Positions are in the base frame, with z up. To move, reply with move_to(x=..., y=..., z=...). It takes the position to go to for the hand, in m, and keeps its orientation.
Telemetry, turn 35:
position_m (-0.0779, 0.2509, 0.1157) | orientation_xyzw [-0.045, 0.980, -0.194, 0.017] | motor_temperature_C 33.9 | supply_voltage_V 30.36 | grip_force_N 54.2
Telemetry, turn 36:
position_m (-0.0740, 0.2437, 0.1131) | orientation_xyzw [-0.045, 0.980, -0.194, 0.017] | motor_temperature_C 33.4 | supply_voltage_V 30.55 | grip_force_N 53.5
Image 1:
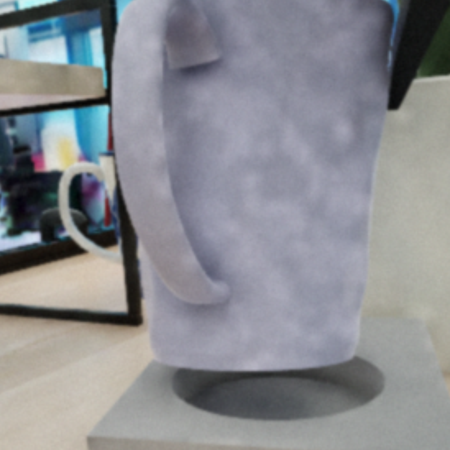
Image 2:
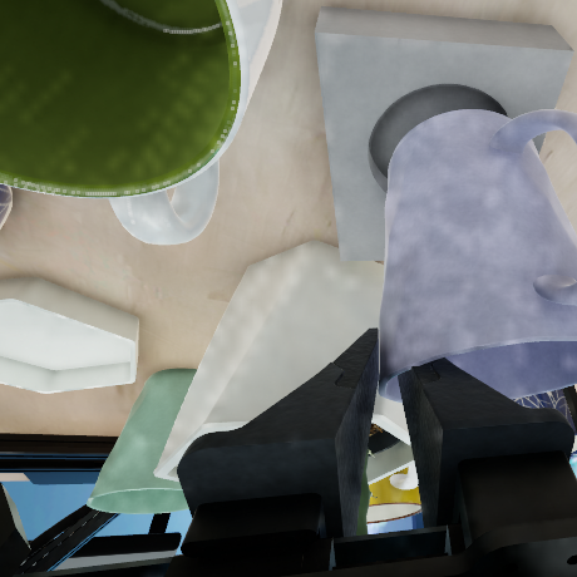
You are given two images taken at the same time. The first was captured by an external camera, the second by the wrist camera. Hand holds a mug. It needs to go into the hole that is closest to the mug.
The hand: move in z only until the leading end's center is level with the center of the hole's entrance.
move_to(x=-0.0740, y=0.2437, z=0.1055)

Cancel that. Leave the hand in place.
move_to(x=-0.0740, y=0.2437, z=0.1131)

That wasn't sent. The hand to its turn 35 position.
move_to(x=-0.0779, y=0.2509, z=0.1157)

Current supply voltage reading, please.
30.55 V
